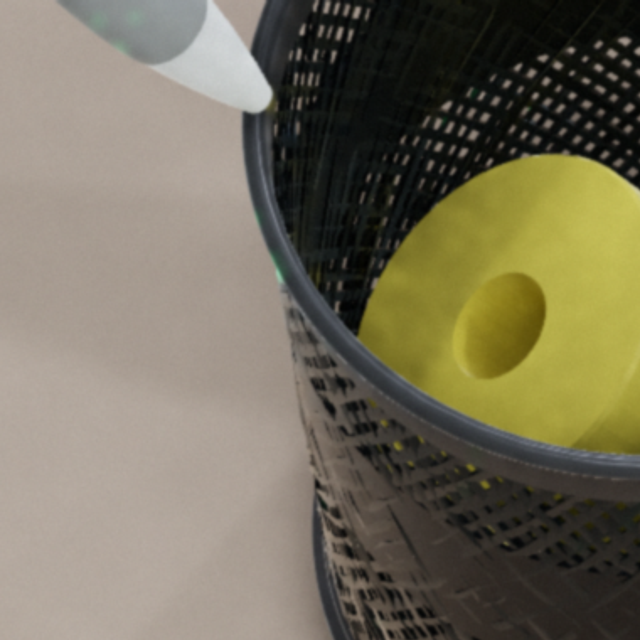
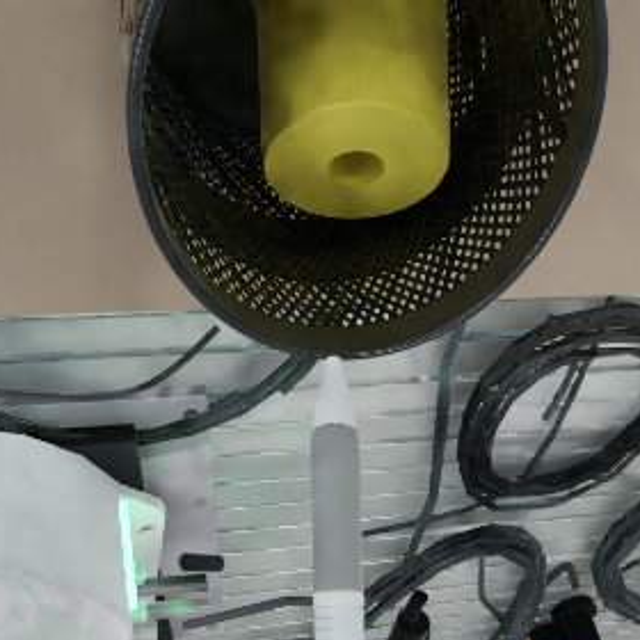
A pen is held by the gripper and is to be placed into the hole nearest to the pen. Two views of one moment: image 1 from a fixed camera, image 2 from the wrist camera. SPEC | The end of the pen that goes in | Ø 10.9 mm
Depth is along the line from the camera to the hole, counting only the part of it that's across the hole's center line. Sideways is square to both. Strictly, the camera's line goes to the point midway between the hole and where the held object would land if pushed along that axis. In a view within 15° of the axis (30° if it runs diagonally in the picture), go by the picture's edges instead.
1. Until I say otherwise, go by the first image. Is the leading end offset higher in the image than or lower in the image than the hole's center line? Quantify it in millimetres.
Higher, 5.4 mm
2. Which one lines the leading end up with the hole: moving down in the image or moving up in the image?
Down
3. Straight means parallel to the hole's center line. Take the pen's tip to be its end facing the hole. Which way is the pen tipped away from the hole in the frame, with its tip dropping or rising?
dropping
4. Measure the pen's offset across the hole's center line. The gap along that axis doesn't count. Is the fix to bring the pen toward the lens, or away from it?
Toward the lens, 4.1 mm.
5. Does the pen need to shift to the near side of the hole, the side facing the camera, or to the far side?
near
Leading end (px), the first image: (259, 99)
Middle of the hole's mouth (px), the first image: (499, 325)
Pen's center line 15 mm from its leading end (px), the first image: (172, 26)
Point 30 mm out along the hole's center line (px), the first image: (321, 206)
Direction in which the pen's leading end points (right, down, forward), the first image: [0.55, 0.40, 0.73]
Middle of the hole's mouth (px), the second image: (356, 168)
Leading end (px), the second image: (333, 359)
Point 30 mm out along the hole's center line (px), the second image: (360, 310)
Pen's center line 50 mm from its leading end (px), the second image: (338, 591)
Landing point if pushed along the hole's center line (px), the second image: (326, 162)
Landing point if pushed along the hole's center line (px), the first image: (505, 267)
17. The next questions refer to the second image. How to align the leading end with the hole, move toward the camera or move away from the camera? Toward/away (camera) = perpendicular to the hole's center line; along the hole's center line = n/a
Away
